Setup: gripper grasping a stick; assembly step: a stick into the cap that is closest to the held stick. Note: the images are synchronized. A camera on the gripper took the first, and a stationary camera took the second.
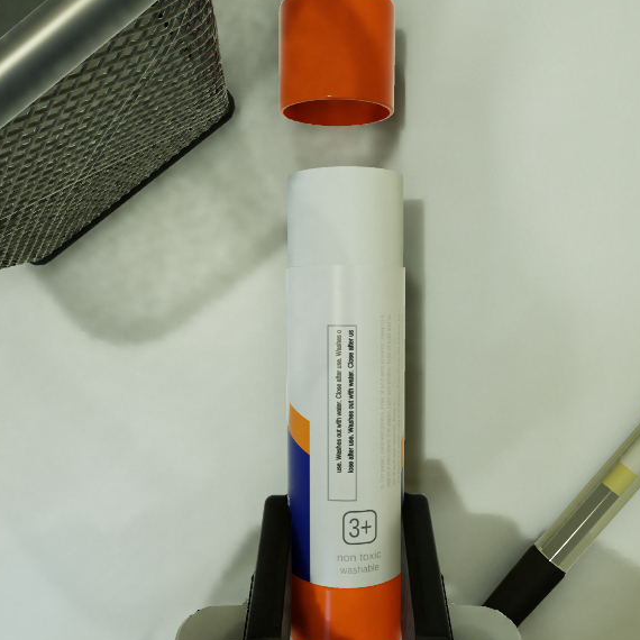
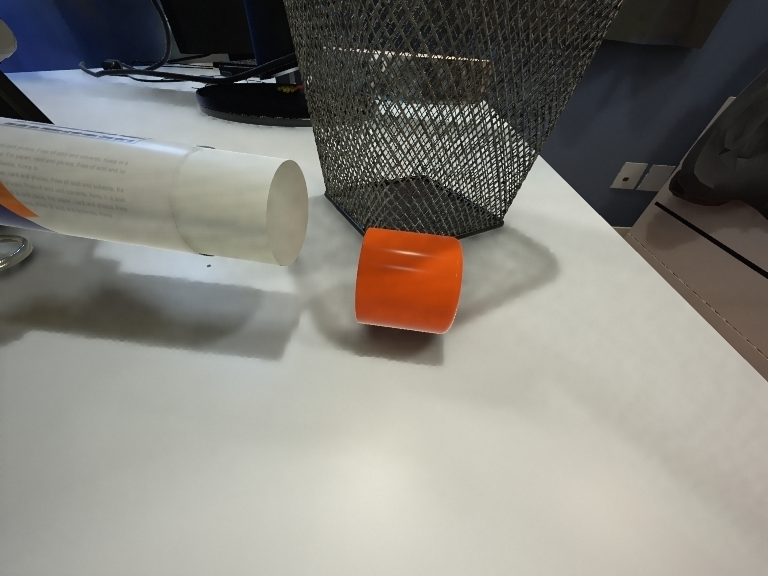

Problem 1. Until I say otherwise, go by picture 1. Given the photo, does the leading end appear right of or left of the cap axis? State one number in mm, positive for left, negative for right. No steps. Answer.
-2
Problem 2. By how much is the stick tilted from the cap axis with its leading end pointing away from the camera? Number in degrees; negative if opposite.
2
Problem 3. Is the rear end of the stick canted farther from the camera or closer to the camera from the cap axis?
Closer
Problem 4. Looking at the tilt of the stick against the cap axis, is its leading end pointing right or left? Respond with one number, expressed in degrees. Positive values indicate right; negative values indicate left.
0
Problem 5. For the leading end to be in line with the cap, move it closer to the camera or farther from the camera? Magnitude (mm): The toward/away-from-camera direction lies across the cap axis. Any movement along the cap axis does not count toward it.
18 mm farther
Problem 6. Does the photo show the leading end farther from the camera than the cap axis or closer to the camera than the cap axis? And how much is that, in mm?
18 mm closer
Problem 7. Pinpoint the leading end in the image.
[345, 178]
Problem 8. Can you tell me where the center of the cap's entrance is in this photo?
[336, 113]
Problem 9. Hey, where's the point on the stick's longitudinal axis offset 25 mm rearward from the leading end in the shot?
[345, 295]
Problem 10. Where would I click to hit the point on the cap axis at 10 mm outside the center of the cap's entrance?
[336, 156]
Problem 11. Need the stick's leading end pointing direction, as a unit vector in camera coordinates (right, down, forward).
[0.00, -1.00, -0.05]
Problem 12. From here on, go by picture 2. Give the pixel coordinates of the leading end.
[291, 215]
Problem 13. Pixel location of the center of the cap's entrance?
[364, 275]
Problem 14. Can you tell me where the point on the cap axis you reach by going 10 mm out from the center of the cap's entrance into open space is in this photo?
[330, 271]
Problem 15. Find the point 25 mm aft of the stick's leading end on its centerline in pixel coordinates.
[191, 201]
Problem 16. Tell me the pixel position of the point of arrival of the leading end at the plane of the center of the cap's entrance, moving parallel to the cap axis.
[363, 223]
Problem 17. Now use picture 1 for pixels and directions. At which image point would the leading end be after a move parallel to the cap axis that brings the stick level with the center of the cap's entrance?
[346, 92]
